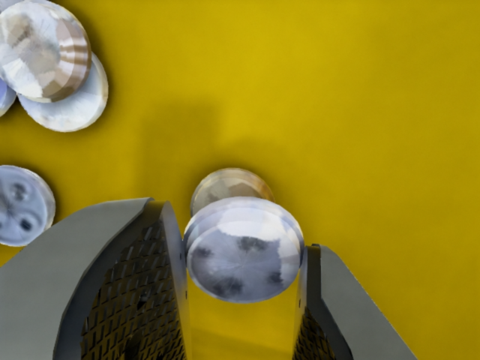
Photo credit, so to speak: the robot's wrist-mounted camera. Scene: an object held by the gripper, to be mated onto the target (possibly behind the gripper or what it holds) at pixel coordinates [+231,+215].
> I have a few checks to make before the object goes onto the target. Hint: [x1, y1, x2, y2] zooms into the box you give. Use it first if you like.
[120, 90, 390, 360]
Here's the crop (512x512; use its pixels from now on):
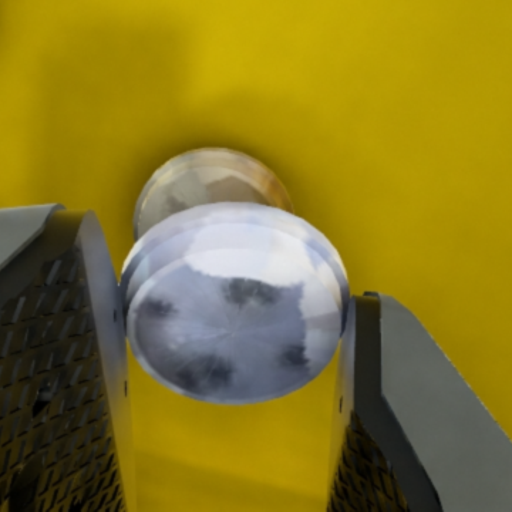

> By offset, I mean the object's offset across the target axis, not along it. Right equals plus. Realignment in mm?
-4.4 mm

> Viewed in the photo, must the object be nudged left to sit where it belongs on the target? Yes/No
Yes

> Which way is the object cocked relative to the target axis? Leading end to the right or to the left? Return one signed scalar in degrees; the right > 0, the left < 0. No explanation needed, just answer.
-7.3

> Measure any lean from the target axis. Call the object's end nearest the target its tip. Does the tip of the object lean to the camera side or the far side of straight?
It leans to the camera side, by 15.5°.

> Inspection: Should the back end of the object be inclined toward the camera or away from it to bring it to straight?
The back end should be inclined 15.5° toward the camera.

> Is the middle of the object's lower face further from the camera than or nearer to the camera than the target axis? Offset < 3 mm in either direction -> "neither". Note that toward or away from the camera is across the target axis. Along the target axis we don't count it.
nearer

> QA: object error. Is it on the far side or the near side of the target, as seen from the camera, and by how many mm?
Near side, 5.6 mm
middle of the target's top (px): [211, 238]
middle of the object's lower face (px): [233, 291]
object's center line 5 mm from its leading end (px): [233, 322]
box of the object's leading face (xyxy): [120, 199, 346, 370]
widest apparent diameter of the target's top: 151 px
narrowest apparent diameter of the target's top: 140 px
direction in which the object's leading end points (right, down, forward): [0.01, -0.54, 0.84]

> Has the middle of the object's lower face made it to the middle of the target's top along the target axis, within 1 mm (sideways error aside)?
no
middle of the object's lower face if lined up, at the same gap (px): [186, 325]
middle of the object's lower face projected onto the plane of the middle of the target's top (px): [247, 211]
